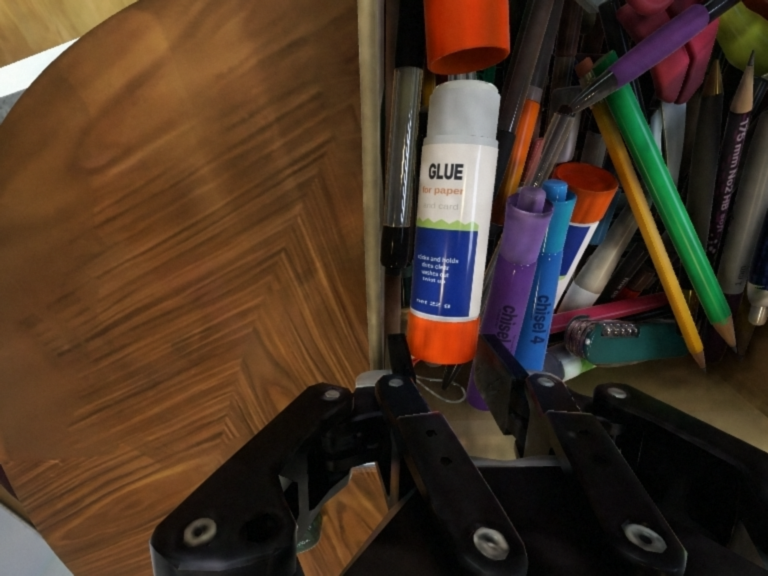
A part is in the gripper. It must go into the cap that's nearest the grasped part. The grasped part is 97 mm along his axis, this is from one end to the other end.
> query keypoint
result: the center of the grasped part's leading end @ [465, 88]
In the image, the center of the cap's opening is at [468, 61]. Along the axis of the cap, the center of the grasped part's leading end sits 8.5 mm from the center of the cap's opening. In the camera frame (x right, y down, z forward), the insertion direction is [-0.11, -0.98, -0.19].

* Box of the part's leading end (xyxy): [433, 78, 498, 97]
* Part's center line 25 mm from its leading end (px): [459, 163]
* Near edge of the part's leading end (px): [464, 77]
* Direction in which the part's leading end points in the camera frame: [0.05, -0.98, -0.17]
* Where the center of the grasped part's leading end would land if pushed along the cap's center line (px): [463, 62]
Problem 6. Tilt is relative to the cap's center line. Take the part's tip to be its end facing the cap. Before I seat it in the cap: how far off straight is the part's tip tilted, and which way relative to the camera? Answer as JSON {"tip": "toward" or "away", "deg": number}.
{"tip": "away", "deg": 3}
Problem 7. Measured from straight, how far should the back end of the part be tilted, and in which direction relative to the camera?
3°, away from the camera
